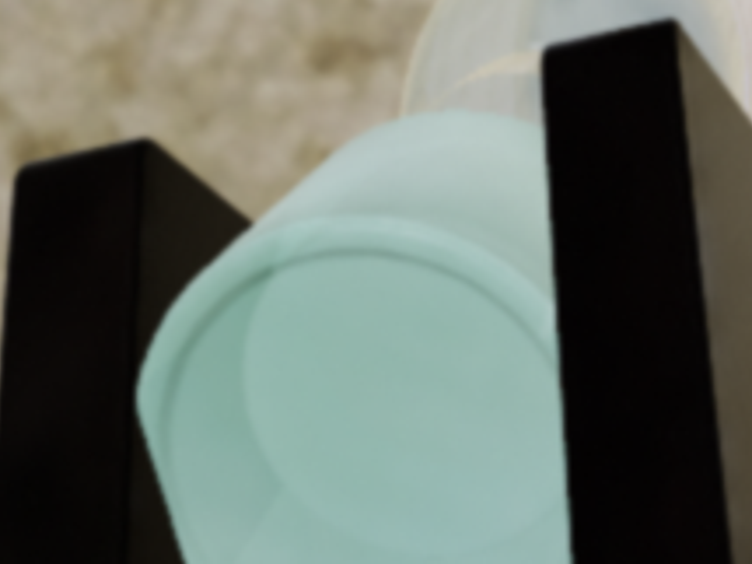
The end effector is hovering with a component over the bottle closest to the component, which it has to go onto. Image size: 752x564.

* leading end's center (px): (470, 308)
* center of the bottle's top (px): (516, 207)
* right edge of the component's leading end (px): (676, 316)
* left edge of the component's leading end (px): (270, 300)
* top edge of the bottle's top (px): (516, 71)
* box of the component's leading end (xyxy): [271, 106, 675, 503]
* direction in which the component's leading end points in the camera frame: [0.13, -0.16, 0.98]

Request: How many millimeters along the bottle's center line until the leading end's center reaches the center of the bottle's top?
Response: Can't tell exactly when looking along the axis: about 12 to 28 mm. A side view would help.
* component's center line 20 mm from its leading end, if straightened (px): (395, 410)
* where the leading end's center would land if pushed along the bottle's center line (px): (530, 227)

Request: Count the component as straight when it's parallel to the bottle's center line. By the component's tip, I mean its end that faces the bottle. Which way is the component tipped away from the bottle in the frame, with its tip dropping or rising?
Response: rising

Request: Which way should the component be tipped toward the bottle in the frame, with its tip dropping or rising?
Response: dropping

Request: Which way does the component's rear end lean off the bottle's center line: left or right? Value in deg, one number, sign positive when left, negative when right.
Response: 3

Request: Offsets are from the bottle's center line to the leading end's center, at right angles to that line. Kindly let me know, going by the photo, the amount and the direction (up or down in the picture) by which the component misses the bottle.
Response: Down, 1 mm

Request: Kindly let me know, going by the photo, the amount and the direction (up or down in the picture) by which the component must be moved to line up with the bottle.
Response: Up, 1 mm
